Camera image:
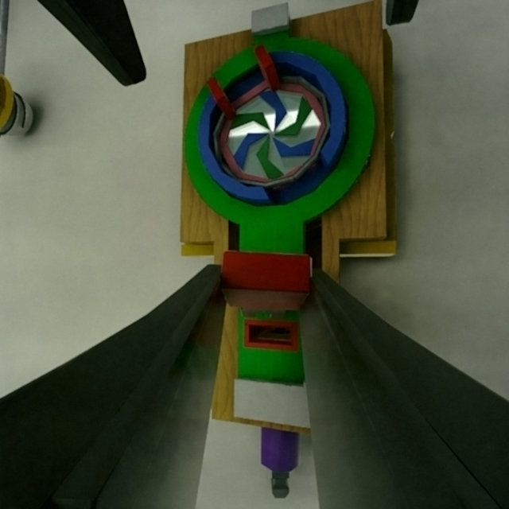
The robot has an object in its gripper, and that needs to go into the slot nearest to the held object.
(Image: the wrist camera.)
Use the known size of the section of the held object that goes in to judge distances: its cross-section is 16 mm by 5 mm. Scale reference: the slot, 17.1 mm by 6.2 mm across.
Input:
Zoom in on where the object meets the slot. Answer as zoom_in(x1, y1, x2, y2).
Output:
zoom_in(100, 220, 310, 430)
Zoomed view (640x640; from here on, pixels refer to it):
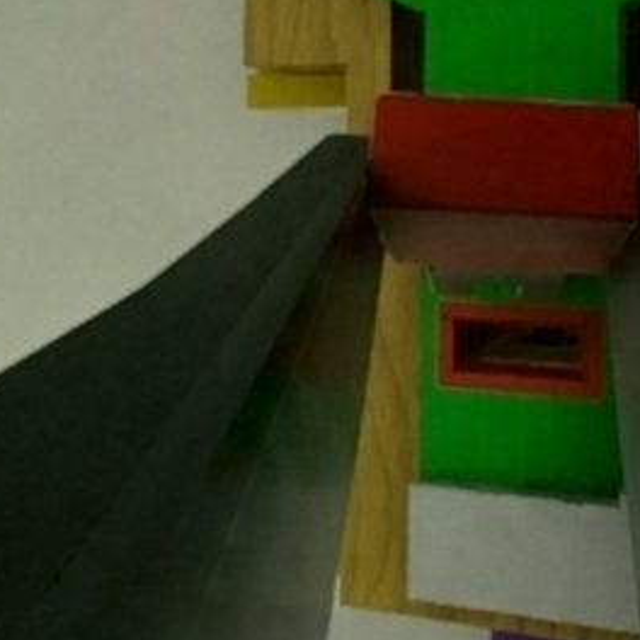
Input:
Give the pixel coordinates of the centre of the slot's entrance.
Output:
(517, 348)
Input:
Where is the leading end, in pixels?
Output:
(495, 284)
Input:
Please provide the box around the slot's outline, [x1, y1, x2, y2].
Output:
[455, 320, 582, 377]
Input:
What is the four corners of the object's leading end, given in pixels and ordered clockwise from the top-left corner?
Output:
(442, 268), (550, 274), (549, 300), (440, 293)
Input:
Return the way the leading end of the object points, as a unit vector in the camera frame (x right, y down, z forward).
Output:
[0.01, 0.38, 0.92]
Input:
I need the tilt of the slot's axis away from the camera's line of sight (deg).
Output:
17
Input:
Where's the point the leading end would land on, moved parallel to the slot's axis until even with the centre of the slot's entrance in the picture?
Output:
(504, 279)
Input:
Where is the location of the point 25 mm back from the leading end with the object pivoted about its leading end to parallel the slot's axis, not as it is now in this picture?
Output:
(435, 314)
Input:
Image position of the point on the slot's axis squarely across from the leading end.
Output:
(509, 355)
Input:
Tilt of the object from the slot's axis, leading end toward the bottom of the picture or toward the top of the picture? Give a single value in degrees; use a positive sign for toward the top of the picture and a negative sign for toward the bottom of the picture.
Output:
-19
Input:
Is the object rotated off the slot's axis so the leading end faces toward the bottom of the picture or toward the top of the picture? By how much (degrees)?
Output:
19° down
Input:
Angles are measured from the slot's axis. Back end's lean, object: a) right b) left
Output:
a
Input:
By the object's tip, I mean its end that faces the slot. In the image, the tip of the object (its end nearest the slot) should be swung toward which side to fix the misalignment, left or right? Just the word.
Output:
right
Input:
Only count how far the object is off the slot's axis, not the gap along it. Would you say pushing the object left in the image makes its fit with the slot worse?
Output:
Yes
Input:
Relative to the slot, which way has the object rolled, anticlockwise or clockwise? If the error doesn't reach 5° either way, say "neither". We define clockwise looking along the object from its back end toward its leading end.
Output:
neither
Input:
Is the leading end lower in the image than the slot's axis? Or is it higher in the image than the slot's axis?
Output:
Higher
